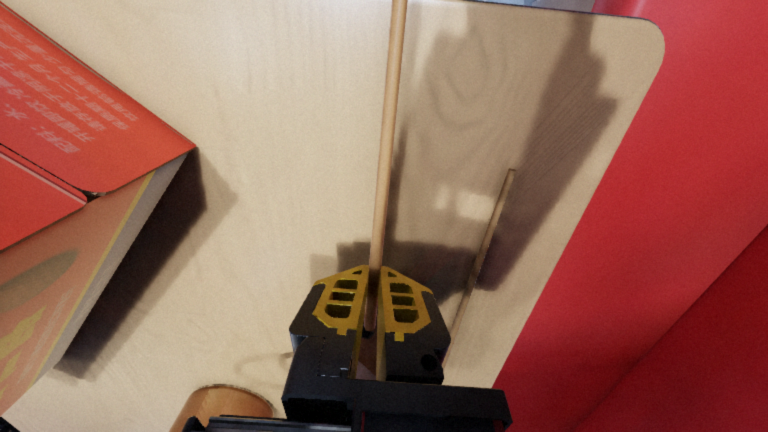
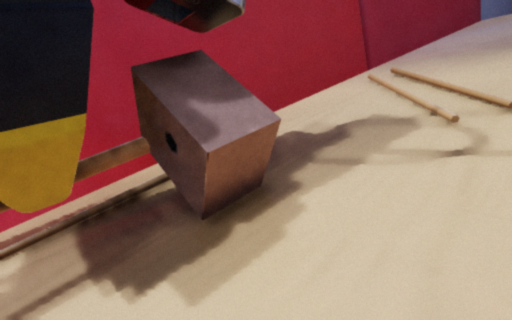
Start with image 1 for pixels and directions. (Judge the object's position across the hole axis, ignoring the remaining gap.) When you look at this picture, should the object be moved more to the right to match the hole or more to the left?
left
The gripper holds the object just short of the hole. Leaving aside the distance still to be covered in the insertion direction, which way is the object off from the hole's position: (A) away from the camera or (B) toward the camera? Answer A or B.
B
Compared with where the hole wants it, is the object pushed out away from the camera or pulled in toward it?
Pulled in
